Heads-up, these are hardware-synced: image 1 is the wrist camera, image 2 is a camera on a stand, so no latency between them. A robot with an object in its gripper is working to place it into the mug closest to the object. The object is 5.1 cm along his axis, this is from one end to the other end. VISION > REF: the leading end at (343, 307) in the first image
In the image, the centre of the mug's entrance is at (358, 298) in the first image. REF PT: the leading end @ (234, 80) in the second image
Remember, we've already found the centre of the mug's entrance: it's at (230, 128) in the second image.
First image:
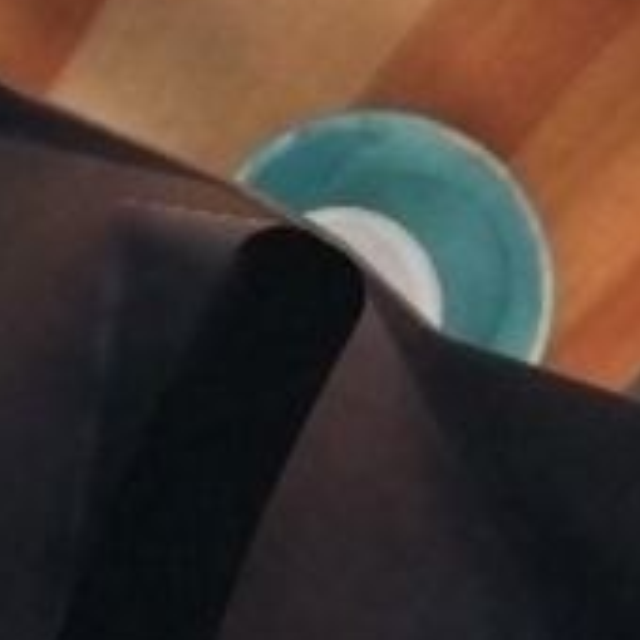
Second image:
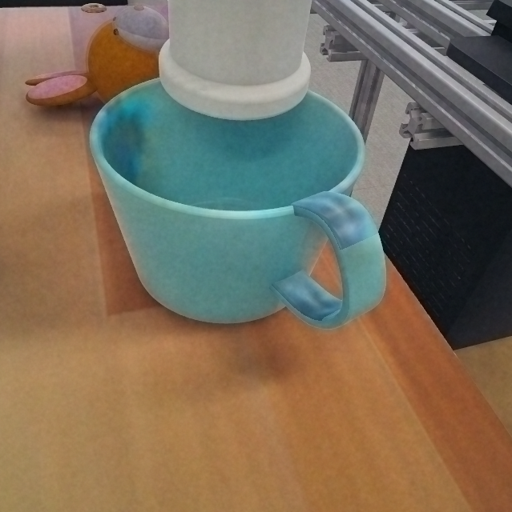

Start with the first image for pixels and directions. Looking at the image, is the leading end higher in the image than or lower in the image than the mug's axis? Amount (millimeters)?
Lower, 0.2 mm
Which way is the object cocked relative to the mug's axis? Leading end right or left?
Right
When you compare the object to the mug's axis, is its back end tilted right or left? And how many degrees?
Left, 4 degrees
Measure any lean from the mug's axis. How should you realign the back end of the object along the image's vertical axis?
Tilt it up
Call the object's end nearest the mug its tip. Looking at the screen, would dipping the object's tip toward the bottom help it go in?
Yes
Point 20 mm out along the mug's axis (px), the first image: (327, 312)
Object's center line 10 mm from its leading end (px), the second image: (237, 30)
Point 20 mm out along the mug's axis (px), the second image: (235, 33)
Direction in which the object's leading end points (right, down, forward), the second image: [-0.09, 0.65, 0.75]
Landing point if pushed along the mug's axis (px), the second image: (231, 128)
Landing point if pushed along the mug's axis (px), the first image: (358, 300)
